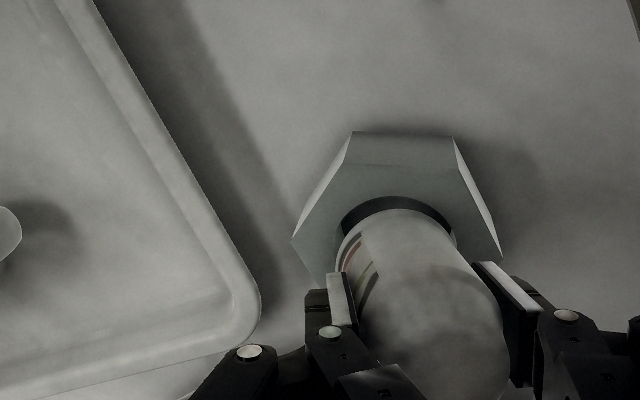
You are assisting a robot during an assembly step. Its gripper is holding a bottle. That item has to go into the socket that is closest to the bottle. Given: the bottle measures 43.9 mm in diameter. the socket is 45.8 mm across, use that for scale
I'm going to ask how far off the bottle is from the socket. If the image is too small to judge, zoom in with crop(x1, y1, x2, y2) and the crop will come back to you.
crop(200, 20, 580, 400)
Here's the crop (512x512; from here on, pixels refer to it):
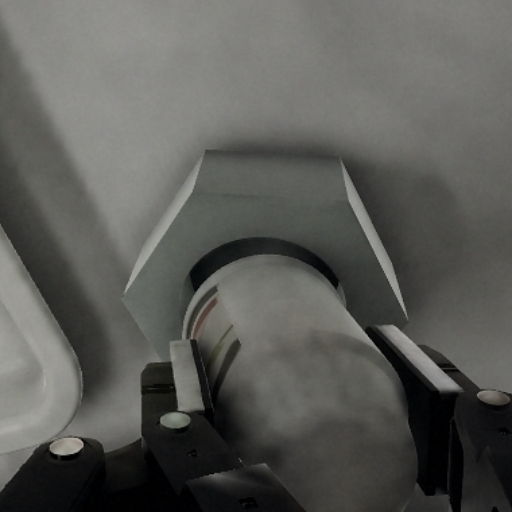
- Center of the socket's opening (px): (261, 311)
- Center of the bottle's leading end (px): (263, 332)
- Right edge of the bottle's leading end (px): (344, 332)
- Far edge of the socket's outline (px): (257, 379)
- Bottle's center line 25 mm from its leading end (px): (283, 371)
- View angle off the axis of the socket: 31.6 deg
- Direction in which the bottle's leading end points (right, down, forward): [-0.04, -0.24, 0.97]
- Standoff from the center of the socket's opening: 8 mm
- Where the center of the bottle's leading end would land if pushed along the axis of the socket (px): (264, 317)
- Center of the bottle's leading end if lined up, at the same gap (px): (260, 326)
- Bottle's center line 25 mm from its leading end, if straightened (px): (260, 390)
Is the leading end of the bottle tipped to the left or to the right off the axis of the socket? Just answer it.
Left
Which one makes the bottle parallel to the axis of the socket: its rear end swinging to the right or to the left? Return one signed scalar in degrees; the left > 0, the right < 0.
11.5
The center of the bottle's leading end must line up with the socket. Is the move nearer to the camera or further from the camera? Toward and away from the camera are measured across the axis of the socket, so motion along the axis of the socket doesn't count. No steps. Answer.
Nearer
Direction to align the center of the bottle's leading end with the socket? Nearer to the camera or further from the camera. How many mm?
2 mm nearer
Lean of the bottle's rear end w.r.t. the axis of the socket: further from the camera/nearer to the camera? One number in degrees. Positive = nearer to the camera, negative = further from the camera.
12.6
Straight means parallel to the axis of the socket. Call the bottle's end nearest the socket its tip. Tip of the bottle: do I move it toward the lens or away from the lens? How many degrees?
Toward the lens, 12.6°
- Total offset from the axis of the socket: 2 mm
